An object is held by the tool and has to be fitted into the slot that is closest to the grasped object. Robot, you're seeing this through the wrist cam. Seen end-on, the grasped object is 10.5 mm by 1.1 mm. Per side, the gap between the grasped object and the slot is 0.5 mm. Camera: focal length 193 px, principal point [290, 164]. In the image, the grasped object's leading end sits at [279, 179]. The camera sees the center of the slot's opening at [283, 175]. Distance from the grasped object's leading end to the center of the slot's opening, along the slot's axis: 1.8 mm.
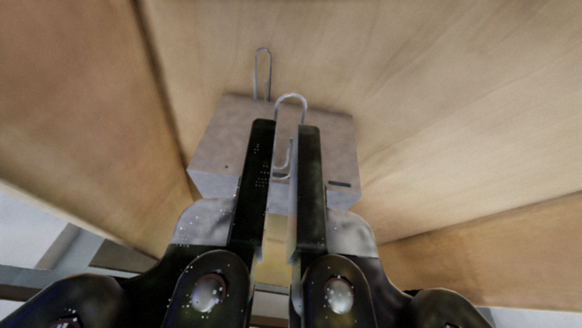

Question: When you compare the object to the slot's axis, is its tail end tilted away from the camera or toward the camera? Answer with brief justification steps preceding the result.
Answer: If it were straight, the object would be seen about 29° from end-on
It's seen about 27° from end-on
Its tail end leans 29 - 27 = 2° toward the camera, so its leading end points away from the camera
Answer: Toward

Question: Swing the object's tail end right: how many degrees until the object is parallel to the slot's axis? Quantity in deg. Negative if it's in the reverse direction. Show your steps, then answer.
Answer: Leading end at [279, 179]
30 mm back along its center line: [284, 139]
If it were straight, that would be at [285, 137]
The difference has a component of 0.8 px left
At about 2.92 px/mm, that's 0.8 / 2.92 = 0.3 mm
Its tail end leans asin(0.3 / 30) = 1° that way, so its leading end points right
Answer: 1

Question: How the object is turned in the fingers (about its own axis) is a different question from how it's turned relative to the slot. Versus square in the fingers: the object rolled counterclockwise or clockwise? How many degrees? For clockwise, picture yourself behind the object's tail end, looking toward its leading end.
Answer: 8° counterclockwise

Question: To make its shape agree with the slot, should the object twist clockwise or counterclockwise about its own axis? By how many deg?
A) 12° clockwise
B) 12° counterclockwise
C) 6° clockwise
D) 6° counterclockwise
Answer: A

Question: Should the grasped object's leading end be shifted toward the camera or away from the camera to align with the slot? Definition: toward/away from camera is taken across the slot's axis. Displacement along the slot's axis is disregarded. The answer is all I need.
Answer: Away

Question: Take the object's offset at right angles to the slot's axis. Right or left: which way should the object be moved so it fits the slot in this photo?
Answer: right

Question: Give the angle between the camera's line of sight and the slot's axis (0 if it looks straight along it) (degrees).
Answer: 31

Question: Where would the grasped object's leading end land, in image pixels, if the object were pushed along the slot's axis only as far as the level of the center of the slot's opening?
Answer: [278, 181]

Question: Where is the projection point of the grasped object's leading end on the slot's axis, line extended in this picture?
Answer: [284, 173]
